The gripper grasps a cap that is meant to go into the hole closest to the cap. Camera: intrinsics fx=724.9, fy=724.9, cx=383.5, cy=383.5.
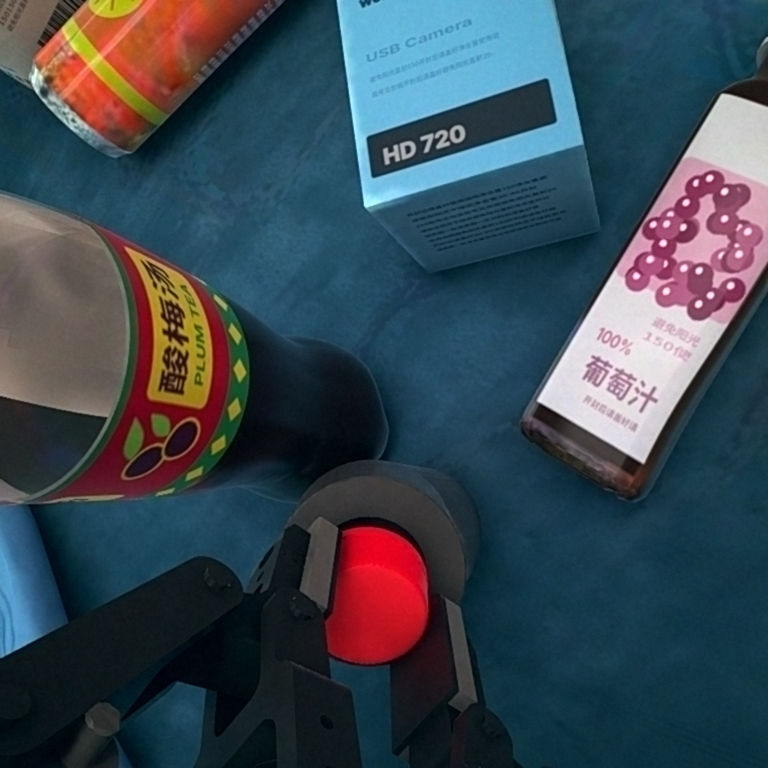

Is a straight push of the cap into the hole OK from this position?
No. Swing the cap's back end 16° closer to the camera, pivoting on its leading end. Move the cap 1.7 mm farther from the camera. Then guide it straight in.
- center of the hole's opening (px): (370, 572)
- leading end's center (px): (368, 578)
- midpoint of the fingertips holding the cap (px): (366, 600)
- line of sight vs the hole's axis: 17°
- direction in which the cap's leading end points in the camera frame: [0.02, -0.31, 0.95]
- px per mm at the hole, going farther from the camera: 3.5
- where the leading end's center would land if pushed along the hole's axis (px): (368, 566)
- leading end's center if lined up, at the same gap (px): (369, 584)
